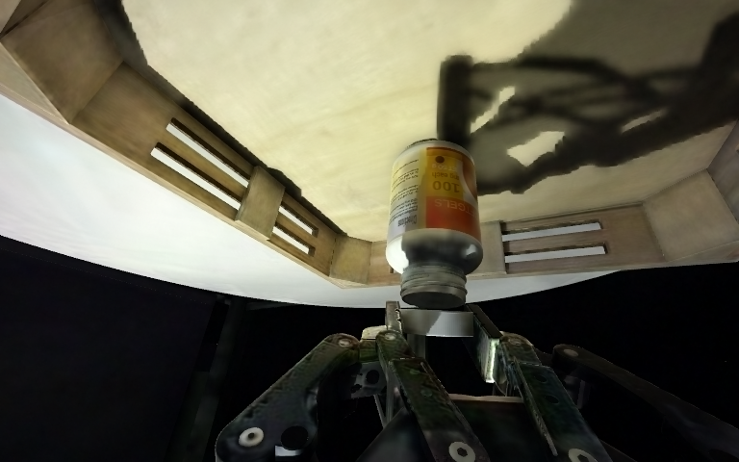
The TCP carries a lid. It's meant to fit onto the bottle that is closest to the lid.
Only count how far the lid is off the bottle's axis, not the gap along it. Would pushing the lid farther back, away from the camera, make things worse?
No
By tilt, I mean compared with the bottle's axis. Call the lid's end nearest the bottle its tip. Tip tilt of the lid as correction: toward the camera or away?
As correction, the tip should be tilted 13° away from the camera.
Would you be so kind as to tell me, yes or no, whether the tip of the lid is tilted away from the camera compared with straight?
No
